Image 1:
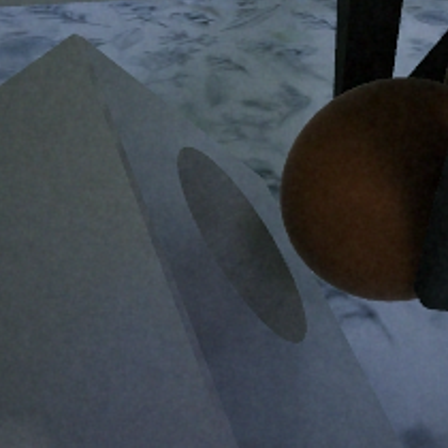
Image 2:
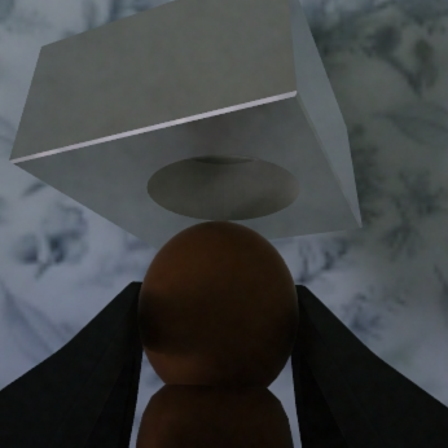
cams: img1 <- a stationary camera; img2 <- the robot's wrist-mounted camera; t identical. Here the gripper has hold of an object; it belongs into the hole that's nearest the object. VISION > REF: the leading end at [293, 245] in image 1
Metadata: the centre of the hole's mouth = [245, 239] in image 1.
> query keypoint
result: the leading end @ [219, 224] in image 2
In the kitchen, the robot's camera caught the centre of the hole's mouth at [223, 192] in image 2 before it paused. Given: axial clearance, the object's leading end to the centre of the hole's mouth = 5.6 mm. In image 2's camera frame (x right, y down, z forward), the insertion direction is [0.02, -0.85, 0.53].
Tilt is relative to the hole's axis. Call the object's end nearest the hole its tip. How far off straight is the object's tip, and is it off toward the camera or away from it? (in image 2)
3°, toward the camera
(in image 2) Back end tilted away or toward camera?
away
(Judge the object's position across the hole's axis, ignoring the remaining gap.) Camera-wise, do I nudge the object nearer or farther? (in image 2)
nearer
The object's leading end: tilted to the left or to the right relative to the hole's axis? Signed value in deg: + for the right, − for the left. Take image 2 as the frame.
1
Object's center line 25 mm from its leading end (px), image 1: [424, 171]
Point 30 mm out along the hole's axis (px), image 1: [401, 140]
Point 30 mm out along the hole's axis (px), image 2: [222, 325]
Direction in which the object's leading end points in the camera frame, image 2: [0.03, -0.88, 0.48]
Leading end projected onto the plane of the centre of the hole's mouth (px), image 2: [220, 203]
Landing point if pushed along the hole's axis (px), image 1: [266, 262]
